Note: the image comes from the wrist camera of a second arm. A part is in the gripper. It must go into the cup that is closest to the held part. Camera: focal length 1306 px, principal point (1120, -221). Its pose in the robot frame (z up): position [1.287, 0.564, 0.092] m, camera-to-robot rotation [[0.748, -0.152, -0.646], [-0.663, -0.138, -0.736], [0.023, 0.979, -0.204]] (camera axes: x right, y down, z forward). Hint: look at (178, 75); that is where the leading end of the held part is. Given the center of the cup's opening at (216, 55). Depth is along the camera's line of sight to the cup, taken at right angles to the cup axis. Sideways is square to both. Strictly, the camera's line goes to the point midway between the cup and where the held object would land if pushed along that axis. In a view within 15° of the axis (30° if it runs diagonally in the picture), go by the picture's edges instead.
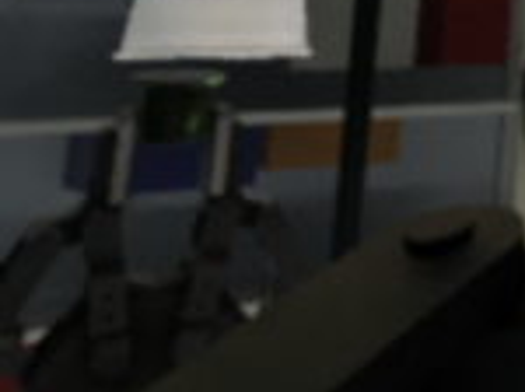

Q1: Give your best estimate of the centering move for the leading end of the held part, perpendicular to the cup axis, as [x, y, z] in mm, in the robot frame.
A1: [6.7, -11.7, 0.0]
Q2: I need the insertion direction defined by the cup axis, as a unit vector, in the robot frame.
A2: [0.00, 0.00, -1.00]
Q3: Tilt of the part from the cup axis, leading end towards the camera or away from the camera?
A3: Towards
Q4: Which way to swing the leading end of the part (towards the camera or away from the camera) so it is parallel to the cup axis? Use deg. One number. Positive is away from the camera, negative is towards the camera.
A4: 10
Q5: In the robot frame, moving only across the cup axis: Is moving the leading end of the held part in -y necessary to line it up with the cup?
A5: Yes
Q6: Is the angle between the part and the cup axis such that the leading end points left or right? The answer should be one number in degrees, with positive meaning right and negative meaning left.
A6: 1
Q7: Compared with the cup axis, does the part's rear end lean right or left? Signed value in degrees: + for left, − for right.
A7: 1
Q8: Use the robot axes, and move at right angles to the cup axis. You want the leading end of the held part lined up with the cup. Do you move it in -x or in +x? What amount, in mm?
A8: Hard to tell from this view: somewhere between 7.0 mm -x and 15.0 mm +x. A closer look or another angle would help.
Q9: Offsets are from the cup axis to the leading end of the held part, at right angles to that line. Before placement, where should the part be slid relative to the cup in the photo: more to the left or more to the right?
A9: It should be slid more to the right.
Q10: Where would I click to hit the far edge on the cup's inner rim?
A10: (215, 56)
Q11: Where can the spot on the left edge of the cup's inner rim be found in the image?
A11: (121, 57)
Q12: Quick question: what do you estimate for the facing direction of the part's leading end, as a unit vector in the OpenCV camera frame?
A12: [0.08, -0.99, 0.07]
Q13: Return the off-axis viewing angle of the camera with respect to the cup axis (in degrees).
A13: 89°
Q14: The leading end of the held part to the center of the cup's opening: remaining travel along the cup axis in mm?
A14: 8.4 mm
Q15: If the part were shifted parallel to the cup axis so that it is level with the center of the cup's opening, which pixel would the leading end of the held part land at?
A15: (181, 56)
